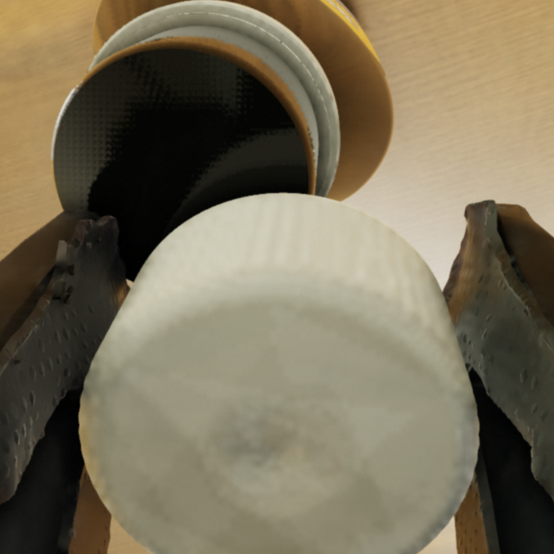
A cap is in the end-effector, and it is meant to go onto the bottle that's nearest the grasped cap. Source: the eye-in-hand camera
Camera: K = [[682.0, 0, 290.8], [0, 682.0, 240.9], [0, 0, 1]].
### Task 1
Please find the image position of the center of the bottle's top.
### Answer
(180, 180)

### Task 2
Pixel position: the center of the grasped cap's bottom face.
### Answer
(286, 345)

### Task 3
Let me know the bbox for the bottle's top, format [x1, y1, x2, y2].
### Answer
[46, 41, 315, 300]

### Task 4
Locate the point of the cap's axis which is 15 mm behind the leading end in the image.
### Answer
(276, 453)

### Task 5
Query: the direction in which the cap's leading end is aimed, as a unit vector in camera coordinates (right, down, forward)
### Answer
[0.04, -0.39, 0.92]

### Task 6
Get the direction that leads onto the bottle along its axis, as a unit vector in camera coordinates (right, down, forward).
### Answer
[0.06, -0.39, 0.92]

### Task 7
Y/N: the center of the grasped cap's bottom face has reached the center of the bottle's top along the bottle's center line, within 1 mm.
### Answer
No

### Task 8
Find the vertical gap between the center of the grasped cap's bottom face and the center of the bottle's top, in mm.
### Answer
4.9 mm

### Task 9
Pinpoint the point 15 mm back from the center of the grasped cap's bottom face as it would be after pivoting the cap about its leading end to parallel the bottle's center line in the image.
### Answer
(273, 453)

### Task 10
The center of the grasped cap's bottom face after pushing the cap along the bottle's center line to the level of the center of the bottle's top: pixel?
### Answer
(289, 319)

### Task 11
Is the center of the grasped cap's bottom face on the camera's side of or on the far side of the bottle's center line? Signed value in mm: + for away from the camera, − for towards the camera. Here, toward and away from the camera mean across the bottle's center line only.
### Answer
+10.5

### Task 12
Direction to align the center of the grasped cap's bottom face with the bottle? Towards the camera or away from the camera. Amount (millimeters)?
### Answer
Towards, 10.5 mm

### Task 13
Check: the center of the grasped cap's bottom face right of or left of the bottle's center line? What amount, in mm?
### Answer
Right, 14.2 mm

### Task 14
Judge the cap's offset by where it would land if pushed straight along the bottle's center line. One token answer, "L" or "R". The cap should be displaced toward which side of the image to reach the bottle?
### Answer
L

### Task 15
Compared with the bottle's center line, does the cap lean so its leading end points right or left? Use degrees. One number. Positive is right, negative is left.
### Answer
-0.7

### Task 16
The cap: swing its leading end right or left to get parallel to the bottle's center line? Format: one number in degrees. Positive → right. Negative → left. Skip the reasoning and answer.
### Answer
+0.7
